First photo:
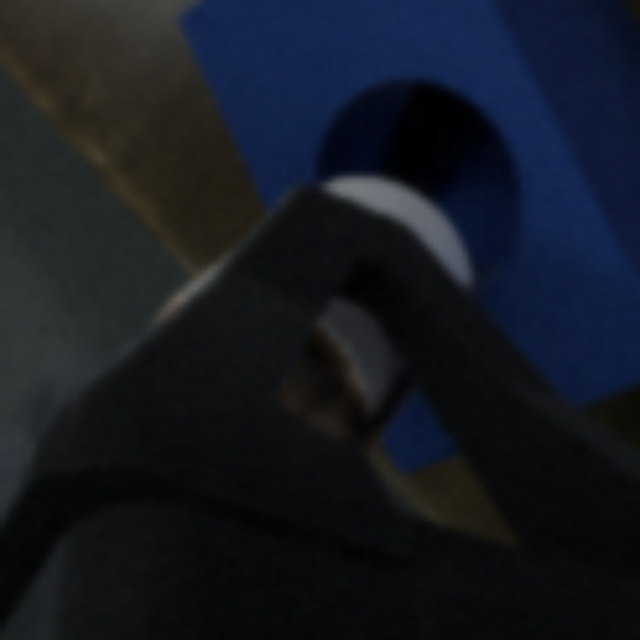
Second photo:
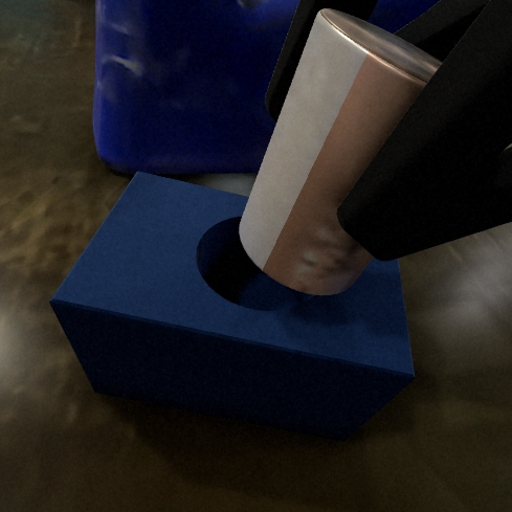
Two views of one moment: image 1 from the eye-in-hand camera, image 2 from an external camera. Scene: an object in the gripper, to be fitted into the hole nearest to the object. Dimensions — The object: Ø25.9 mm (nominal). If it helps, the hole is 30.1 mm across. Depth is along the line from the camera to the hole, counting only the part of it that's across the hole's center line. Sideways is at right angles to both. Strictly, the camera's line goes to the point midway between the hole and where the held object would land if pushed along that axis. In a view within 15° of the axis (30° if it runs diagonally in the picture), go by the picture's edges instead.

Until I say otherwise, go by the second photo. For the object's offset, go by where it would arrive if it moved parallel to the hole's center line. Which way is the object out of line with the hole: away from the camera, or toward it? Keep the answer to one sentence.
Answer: It is out of line toward the camera.
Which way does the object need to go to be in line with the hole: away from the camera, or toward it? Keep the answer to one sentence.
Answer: It needs to go away from the camera.
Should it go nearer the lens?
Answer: No
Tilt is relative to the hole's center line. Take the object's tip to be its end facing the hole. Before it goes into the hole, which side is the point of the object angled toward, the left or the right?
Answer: It's angled toward the left.
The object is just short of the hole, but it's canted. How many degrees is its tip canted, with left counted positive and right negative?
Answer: +9°
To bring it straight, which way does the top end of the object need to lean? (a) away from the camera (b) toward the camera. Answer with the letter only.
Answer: b
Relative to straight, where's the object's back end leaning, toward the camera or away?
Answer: It's leaning away from the camera.
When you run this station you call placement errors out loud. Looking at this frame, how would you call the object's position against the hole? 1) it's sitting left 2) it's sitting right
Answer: 2
